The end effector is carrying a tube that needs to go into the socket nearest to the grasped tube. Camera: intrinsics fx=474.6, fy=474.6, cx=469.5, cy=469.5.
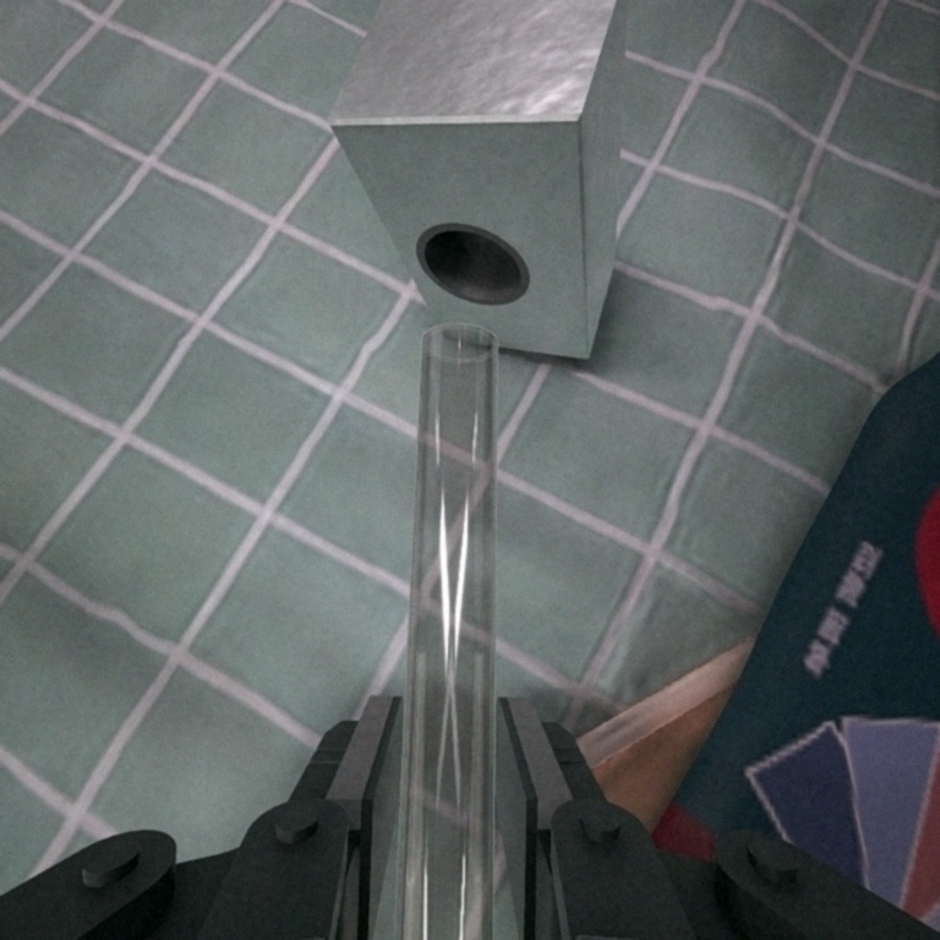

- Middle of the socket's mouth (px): (472, 268)
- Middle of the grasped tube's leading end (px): (459, 342)
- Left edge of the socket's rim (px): (424, 249)
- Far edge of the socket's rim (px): (463, 295)
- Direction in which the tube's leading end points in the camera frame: [0.02, -0.97, 0.22]
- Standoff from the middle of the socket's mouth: 11.8 mm
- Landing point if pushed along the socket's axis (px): (473, 301)
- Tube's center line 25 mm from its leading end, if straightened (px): (428, 434)
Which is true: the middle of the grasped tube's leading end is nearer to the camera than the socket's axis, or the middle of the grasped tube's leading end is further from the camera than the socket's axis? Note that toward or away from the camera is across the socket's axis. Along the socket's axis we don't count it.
Further
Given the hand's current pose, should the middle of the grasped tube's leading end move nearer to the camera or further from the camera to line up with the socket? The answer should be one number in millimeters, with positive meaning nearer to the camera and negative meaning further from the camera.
12.6
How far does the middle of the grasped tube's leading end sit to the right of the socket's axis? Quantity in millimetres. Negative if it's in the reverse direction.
2.7
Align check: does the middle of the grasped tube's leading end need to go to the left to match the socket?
Yes
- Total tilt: 15.8°
